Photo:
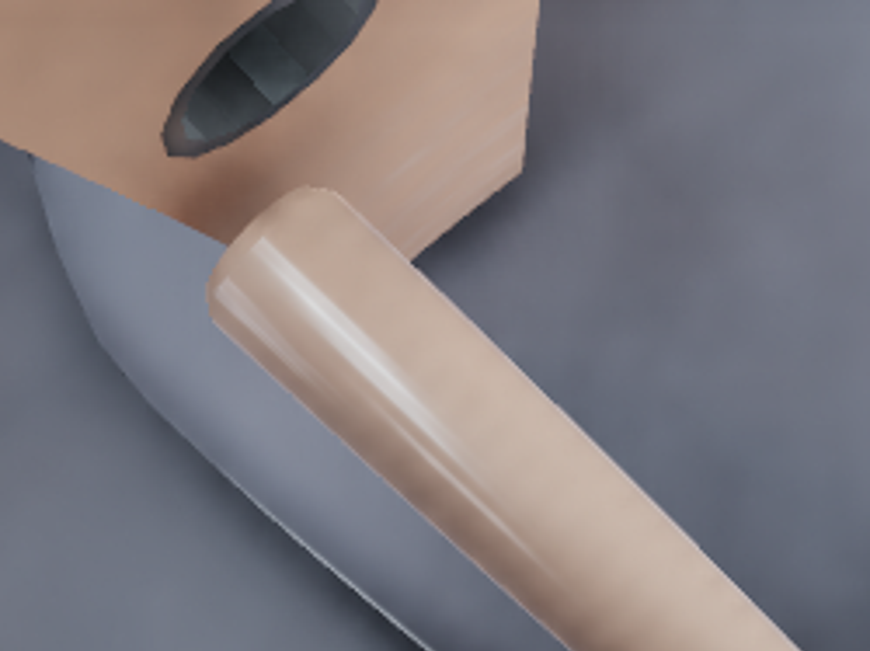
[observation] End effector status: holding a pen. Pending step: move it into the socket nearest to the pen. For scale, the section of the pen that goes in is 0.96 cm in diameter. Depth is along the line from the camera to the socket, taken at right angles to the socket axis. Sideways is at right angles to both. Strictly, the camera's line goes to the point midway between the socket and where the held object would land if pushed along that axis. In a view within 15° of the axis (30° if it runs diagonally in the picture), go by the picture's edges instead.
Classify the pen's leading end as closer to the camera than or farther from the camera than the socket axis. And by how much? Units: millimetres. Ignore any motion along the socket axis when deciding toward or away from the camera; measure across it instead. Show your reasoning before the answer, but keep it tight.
Leading end at (257, 241), socket at (272, 64)
Gap along the axis ≈ 4.8 mm
Pushed straight in, it lands at (206, 183)
Its miss has a component of 47.4 px farther from the camera
Scale that way ≈ 6.24 px/mm
Offset = 47.4 / 6.24 = 7.6 mm
So: 7.6 mm farther
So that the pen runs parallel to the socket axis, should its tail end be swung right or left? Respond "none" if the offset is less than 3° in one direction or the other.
left
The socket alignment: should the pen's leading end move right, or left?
right
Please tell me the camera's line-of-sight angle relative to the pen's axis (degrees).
75
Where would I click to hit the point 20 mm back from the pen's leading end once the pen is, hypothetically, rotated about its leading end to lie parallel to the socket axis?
(483, 497)
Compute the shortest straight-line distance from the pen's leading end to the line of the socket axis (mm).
9.9
